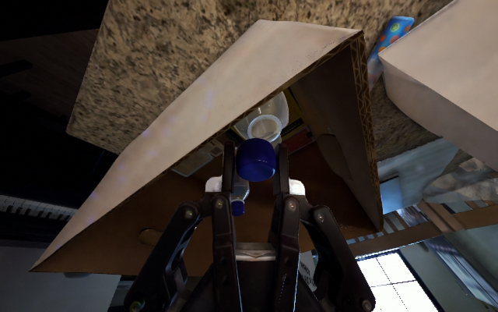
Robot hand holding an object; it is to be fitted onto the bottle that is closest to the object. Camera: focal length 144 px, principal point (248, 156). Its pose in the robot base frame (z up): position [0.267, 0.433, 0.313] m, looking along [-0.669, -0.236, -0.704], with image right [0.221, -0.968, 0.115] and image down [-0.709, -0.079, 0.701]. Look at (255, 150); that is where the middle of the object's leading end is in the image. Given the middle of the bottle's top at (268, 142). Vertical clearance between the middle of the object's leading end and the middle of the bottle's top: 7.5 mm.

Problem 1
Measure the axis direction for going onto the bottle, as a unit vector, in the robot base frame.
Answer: [0.00, 0.00, -1.00]
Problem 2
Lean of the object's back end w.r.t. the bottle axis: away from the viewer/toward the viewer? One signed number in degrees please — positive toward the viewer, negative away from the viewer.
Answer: -5
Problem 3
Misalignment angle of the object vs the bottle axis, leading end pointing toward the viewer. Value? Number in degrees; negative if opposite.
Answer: 5
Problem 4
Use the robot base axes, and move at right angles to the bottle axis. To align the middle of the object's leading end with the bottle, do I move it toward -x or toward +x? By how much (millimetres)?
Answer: +x, 4 mm
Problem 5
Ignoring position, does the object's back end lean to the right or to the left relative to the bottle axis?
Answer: Left
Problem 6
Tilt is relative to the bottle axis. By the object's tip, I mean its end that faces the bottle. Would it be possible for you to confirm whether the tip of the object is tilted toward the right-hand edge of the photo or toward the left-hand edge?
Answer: It is tilted toward the right-hand edge.
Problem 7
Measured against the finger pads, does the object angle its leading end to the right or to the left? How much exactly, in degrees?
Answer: 0 degrees
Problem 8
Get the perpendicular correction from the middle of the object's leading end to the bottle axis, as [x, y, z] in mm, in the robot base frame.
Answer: [3.5, -12.5, 0.0]
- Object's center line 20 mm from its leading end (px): (255, 170)
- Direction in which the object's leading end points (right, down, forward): [0.00, -0.78, 0.62]
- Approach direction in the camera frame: [-0.11, -0.70, 0.70]
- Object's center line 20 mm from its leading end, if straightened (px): (259, 168)
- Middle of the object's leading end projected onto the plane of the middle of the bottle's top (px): (254, 144)
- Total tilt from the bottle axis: 10 degrees
